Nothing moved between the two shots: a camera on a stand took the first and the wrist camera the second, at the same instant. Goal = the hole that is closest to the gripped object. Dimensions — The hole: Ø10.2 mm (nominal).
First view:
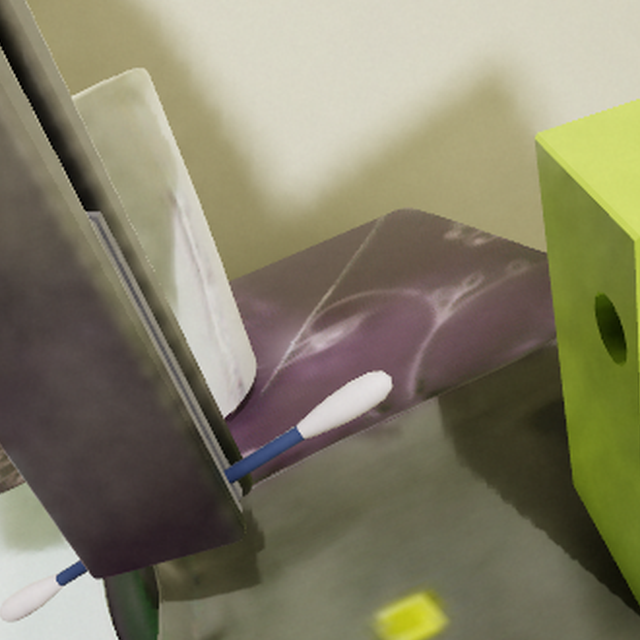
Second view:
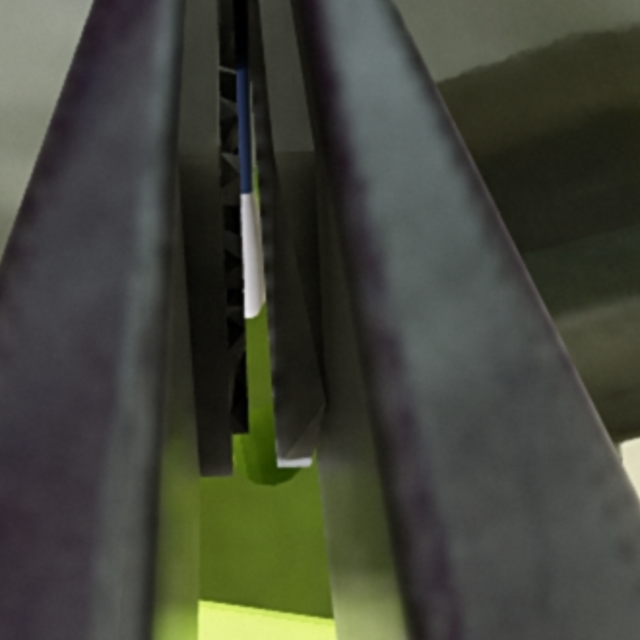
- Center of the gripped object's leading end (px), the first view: (390, 377)
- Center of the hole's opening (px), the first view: (610, 329)
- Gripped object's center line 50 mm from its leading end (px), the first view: (127, 539)
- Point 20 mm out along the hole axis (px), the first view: (457, 372)
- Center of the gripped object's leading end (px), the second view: (247, 315)
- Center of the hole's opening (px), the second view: (269, 444)
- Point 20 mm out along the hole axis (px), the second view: (253, 347)
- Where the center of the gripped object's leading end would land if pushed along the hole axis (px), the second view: (271, 461)
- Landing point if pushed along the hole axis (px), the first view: (607, 314)
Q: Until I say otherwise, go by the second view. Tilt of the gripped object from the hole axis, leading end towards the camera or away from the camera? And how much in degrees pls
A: Towards, 19.8°
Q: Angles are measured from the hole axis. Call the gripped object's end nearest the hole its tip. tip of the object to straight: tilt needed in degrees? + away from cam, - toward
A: +19.8°
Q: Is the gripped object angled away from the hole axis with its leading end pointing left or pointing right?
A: Left
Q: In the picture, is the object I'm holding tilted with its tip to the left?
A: Yes
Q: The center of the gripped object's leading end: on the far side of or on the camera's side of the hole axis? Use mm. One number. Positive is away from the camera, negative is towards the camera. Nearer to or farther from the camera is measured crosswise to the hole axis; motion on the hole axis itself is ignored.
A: -2.2
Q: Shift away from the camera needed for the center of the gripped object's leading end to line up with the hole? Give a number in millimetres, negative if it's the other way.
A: 2.2
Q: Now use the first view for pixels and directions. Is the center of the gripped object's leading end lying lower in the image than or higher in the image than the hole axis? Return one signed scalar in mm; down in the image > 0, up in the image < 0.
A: -1.9
